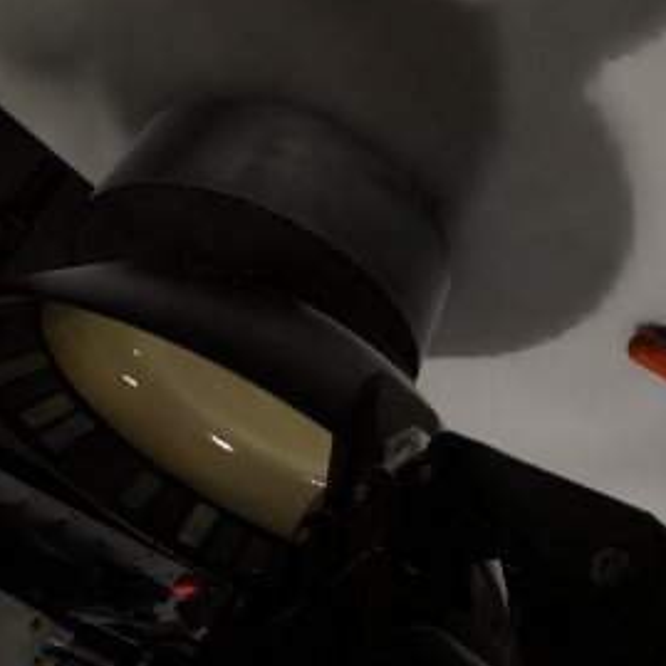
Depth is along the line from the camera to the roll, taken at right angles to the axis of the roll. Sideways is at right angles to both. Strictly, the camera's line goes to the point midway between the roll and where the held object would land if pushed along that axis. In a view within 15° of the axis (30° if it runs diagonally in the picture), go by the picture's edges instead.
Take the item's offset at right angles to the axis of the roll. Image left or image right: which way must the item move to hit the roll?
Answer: Image left

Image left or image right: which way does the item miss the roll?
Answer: Image right

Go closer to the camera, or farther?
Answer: Farther.

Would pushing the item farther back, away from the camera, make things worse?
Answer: No

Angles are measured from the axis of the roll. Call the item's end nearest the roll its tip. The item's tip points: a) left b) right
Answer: b
